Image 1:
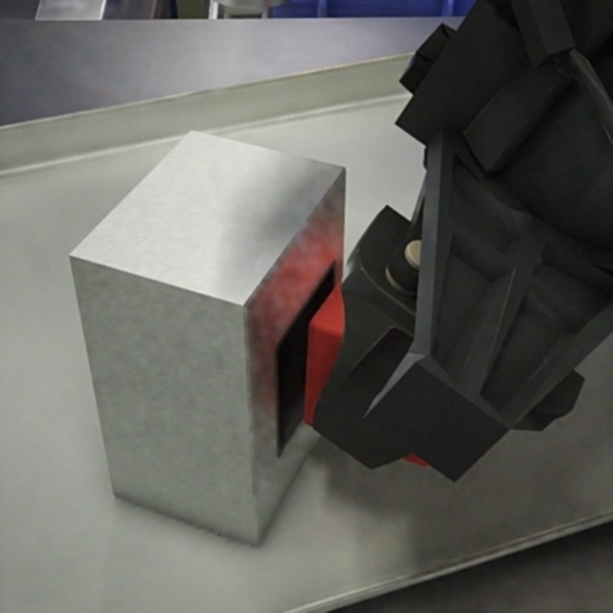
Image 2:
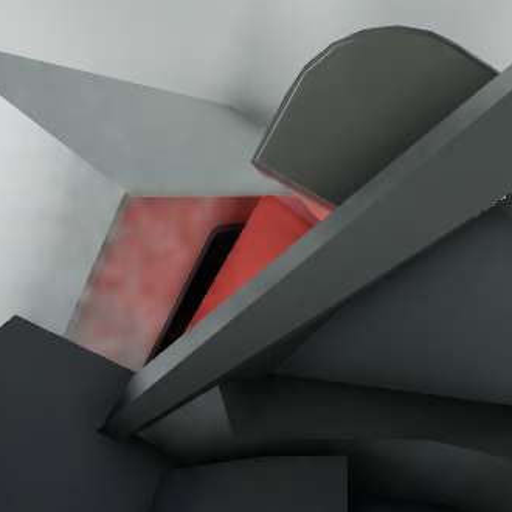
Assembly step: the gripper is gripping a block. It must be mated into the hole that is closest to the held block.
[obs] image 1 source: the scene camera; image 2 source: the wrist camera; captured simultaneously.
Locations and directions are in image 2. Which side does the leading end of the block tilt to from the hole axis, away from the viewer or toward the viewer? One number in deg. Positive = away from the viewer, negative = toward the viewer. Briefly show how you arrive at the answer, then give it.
If it were straight, the block would be seen about 69° from end-on
It's seen about 71° from end-on
Its back end leans 71 - 69 = 2° away from the viewer, so its leading end points toward the viewer
Final answer: -2
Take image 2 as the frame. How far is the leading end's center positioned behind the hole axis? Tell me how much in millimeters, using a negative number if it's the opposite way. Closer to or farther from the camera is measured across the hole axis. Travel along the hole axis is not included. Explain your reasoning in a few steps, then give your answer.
Image 2: leading end at [262, 264], hole at [230, 297]
Image 1: leading end at [331, 337], hole at [306, 358]
Let g be the gap along the axis, d the offset away from image 2's camera, and s the offset downward in image 2
s ≈ -9.8 mm
In image 2 it looks 0.8 mm out along the axis: 0.93 g + 0.37 d + 0.01 s = 0.8
In image 1 it looks -7.7 mm across the axis (down is positive): 0.93 d + 0.36 s = -7.7
Solving: g = 2.8 mm, d = -4.5 mm
Final answer: -4.5
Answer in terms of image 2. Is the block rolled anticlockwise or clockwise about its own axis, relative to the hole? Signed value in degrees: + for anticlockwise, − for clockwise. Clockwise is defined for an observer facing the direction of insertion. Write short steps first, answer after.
Across its leading end, its midline runs from [223, 330] to [305, 192]
Matched to the hole, that would run from [225, 330] to [303, 192]
So it's rolled about 2° clockwise
Final answer: -2
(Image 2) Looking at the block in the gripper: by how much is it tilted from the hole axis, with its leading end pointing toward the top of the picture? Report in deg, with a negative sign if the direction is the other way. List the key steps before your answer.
Leading end at [262, 264]
10 mm back along its center line: [298, 292]
If it were straight, that would be at [298, 292]
The difference has a component of 0.5 px toward the bottom of the picture
At about 4.83 px/mm, that's 0.5 / 4.83 = 0.1 mm
Its back end leans asin(0.1 / 10) = 1° that way, so its leading end points toward the top of the picture
Final answer: 1
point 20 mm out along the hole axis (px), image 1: [375, 379]
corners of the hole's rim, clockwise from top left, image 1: [333, 265], [331, 366], [279, 452], [277, 349]
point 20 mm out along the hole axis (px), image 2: [301, 352]
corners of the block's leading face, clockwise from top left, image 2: [261, 190], [338, 194], [263, 316], [171, 349]
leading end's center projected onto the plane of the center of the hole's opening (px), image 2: [252, 257]
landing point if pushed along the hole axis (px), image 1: [321, 334]
